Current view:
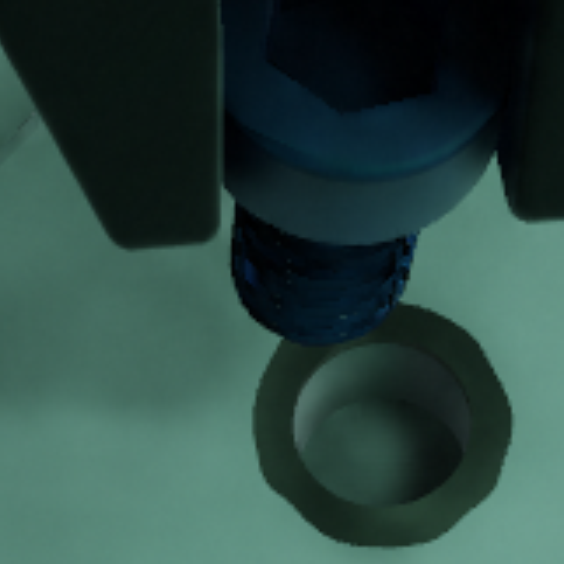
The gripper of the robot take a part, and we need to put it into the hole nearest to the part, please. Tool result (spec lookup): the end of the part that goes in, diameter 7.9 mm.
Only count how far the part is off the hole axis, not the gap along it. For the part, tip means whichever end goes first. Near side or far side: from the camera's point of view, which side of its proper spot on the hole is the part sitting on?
Far side
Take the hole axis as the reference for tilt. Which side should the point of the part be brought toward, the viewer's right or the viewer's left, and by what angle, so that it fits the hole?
The viewer's right, 4°
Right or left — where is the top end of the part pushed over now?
It is pushed over to the right.
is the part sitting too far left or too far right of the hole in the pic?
too far left
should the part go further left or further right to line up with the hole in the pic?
further right
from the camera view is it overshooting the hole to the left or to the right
to the left
